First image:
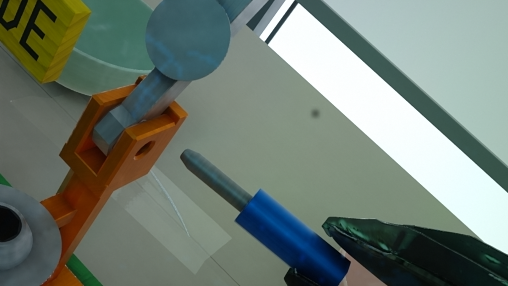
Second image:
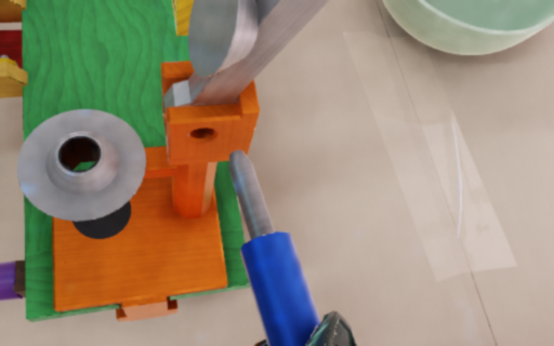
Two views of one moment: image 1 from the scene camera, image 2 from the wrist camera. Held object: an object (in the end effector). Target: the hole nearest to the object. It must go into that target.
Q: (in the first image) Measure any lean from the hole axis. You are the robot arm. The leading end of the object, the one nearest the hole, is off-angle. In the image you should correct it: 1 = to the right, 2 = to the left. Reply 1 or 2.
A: 1

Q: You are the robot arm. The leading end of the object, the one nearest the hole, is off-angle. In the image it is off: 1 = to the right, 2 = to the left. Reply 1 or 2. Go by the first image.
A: 2

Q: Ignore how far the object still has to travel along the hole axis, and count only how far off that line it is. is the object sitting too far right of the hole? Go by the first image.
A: yes

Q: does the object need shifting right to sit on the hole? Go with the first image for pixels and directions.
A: no

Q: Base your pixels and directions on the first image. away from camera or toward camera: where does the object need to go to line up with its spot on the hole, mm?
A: toward camera, 3.4 mm

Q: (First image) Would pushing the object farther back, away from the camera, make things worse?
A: Yes

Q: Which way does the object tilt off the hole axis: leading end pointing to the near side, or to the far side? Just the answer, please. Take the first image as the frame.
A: near side

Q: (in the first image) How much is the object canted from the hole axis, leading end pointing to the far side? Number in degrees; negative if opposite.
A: -4
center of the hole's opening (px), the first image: x=144, y=149
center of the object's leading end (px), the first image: x=183, y=152
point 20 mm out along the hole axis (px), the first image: x=191, y=199
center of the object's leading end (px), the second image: x=236, y=153
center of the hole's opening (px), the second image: x=202, y=135
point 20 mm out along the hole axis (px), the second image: x=212, y=206
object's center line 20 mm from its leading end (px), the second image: x=259, y=224
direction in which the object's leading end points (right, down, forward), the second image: [-0.31, -0.88, 0.37]
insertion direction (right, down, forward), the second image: [-0.18, -0.92, 0.35]
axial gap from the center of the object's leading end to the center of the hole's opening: 7.7 mm
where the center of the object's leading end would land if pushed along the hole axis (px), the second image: x=231, y=126
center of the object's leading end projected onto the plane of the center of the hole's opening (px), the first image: x=165, y=134
